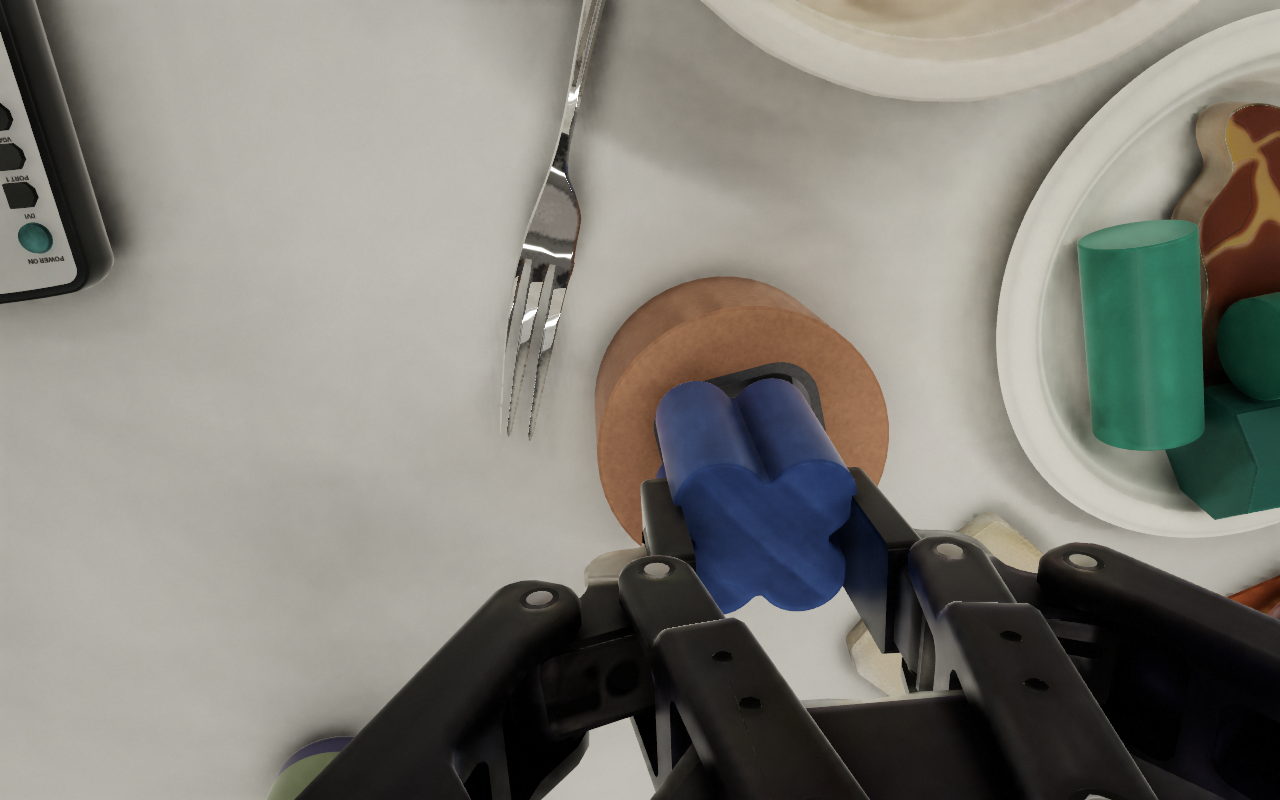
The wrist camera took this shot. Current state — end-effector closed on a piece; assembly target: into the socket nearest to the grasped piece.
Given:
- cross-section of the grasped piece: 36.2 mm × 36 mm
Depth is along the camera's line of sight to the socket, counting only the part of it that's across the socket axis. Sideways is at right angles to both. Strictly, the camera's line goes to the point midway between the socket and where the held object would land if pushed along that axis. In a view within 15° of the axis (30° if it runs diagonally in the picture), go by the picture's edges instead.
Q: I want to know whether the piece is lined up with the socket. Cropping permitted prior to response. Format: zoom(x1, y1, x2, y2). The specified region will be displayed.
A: zoom(570, 250, 900, 580)
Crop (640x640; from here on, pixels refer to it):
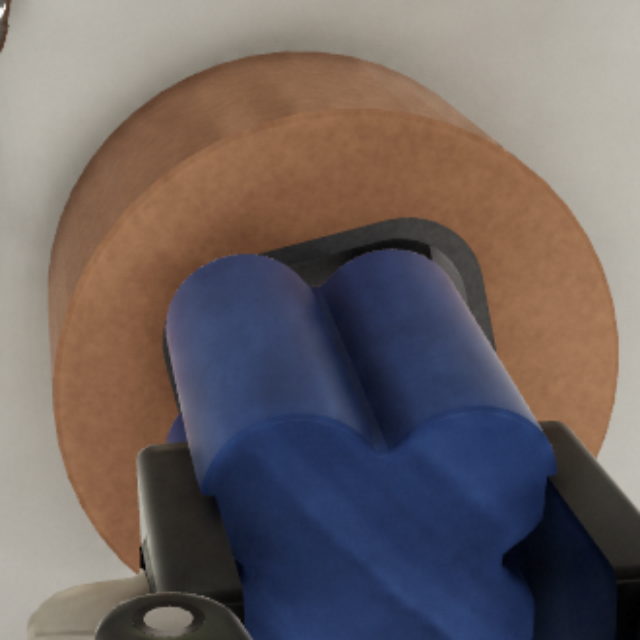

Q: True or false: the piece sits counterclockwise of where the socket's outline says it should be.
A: False.

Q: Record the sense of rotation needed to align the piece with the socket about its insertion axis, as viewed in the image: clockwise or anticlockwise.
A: anticlockwise

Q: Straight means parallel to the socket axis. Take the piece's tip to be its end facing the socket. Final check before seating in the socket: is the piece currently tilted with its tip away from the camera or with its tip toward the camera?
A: It is tilted with its tip 5.9° toward the camera.

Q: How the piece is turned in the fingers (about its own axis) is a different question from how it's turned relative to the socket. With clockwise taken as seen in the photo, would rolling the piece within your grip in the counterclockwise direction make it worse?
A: No

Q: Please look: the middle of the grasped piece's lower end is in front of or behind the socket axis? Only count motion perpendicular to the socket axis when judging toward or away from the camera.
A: in front

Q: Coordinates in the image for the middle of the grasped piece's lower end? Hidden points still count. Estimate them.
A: (308, 382)

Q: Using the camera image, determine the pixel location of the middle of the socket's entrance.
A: (339, 391)

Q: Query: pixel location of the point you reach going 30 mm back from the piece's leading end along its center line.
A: (357, 516)

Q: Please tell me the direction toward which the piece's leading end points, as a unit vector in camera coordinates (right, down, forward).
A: [-0.08, -0.43, 0.90]

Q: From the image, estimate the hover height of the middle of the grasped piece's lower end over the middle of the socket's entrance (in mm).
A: 11 mm

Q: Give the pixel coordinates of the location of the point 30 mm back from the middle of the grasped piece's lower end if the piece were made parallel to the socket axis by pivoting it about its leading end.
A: (358, 489)

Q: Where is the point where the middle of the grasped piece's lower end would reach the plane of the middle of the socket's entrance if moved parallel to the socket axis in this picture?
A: (294, 351)
